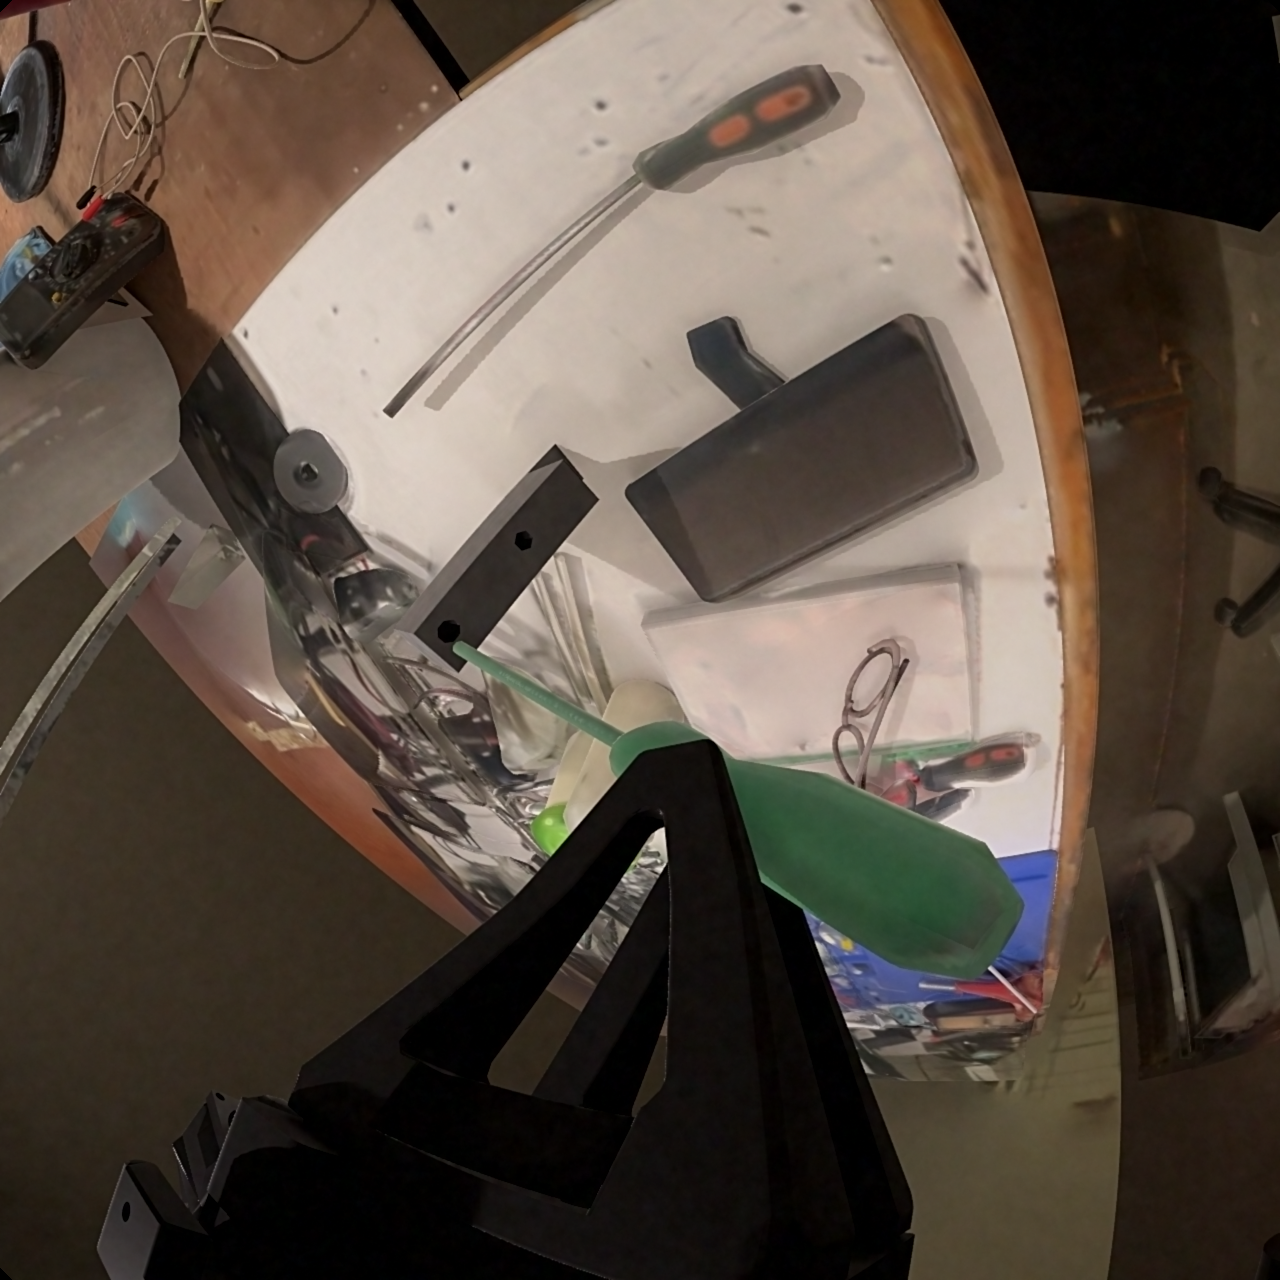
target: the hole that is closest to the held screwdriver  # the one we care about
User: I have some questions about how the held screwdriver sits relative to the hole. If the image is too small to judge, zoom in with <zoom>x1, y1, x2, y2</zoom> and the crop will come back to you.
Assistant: <zoom>410, 600, 510, 700</zoom>
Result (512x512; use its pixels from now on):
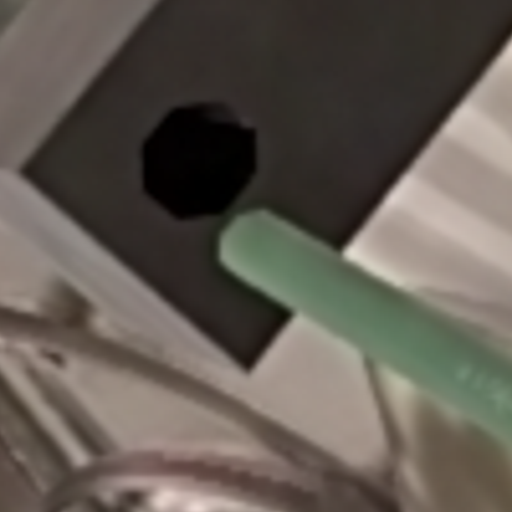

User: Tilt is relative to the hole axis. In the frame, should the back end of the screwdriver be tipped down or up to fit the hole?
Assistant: up
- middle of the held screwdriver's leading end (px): [250, 241]
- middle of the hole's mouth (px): [199, 158]
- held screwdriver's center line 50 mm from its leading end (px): [490, 391]
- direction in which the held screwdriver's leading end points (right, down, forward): [-0.56, -0.18, 0.81]
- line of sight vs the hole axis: 17°
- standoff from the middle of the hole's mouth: 14.3 mm
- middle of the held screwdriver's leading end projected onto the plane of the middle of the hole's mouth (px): [196, 227]
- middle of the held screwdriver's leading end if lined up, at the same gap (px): [253, 168]
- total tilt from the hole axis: 6°
